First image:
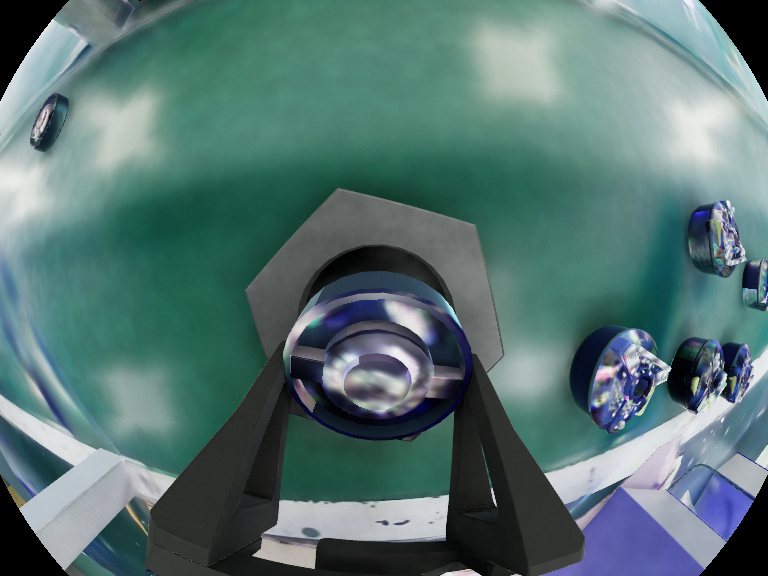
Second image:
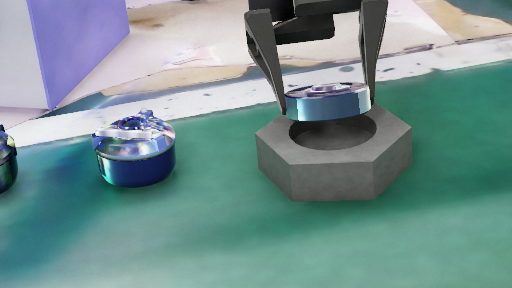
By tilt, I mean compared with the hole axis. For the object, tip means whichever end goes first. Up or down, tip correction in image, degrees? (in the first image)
Down 16°
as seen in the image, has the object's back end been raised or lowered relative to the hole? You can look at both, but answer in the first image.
it's been lowered.
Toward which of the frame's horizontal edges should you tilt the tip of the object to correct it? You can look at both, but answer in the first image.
Toward the bottom edge
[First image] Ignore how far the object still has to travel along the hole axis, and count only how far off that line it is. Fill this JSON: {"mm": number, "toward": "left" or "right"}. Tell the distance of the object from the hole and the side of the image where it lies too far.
{"mm": 0.8, "toward": "right"}
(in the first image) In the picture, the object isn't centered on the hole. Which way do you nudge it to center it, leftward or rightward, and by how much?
Leftward, 0.8 mm
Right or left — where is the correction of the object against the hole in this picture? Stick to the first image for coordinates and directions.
Left
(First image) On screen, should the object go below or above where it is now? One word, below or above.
above
